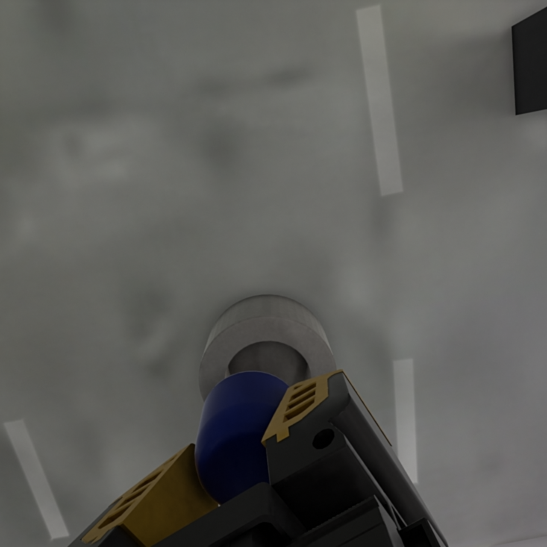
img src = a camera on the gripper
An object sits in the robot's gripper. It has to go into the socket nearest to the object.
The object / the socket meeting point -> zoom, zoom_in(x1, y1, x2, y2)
zoom_in(120, 260, 360, 500)
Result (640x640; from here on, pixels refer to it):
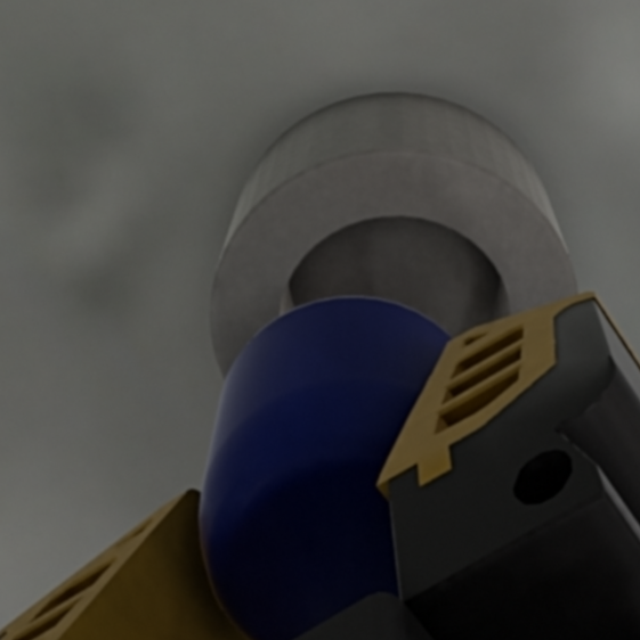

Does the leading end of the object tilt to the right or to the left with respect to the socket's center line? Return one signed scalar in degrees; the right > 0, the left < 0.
-2

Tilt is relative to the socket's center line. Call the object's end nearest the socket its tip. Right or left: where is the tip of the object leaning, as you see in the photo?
left

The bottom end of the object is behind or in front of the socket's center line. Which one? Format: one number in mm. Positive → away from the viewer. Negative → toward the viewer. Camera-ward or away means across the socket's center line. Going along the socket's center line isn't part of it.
1.4

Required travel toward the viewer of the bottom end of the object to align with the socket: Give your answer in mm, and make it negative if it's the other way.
1.4

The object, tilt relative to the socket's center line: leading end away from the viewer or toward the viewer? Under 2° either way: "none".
none
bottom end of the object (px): [351, 407]
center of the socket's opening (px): [395, 322]
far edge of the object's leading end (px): [350, 516]
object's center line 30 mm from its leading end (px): [351, 529]
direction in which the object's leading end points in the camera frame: [-0.05, -0.25, 0.97]
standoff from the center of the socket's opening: 26.0 mm
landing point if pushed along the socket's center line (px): [355, 328]
